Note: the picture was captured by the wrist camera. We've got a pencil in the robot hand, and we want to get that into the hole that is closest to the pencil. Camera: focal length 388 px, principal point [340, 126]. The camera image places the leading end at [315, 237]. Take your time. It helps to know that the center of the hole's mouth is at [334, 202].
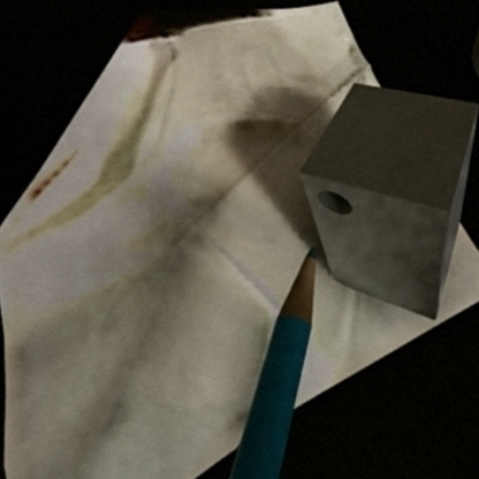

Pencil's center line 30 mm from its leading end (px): [279, 382]
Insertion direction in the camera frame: [0.39, -0.68, 0.62]
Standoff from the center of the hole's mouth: 11.4 mm
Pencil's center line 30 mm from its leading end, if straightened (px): [246, 375]
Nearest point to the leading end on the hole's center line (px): [315, 241]
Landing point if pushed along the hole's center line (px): [335, 199]
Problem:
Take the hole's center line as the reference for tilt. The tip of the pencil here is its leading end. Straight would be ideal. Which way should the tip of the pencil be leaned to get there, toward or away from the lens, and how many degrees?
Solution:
Toward the lens, 11°
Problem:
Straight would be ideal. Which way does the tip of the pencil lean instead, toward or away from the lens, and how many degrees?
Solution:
Away from the lens, 11°
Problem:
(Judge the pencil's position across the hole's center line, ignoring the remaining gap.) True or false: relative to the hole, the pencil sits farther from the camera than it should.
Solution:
False
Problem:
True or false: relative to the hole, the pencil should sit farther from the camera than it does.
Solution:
True
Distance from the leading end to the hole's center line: 2.0 mm
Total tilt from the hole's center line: 16°
